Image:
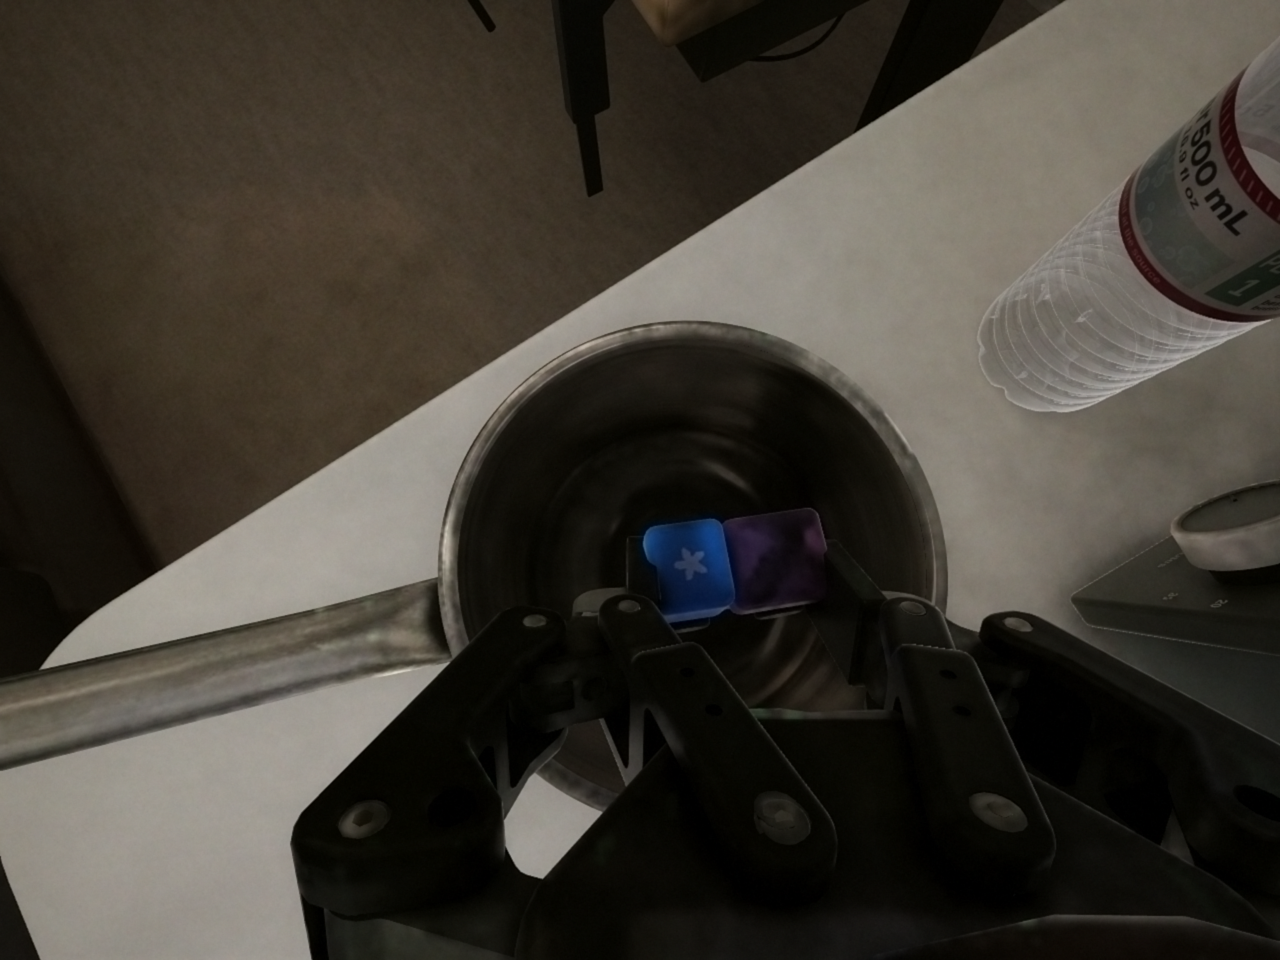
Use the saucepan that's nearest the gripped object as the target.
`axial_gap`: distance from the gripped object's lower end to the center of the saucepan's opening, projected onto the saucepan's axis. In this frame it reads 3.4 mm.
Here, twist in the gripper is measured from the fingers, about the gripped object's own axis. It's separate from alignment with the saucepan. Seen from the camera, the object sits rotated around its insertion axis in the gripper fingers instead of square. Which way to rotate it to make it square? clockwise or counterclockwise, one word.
clockwise

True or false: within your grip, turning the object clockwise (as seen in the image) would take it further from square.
False

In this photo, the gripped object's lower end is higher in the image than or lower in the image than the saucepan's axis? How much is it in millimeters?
8 mm lower

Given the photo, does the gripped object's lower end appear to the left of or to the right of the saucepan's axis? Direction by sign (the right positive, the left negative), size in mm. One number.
8

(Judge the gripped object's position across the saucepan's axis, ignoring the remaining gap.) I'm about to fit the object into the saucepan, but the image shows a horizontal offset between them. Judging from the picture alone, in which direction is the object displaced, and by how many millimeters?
Right, 8 mm.

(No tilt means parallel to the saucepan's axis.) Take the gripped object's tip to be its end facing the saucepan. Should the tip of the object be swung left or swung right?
It should be swung right.

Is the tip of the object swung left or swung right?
It's swung left.

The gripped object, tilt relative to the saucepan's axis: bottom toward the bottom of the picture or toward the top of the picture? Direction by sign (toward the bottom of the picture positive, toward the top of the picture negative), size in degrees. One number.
8.7
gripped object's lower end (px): [719, 581]
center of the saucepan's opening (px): [690, 554]
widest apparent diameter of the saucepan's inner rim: 485 px
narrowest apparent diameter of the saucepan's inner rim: 475 px
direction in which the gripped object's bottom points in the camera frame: [-0.05, 0.35, 0.93]
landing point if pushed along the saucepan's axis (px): [718, 581]
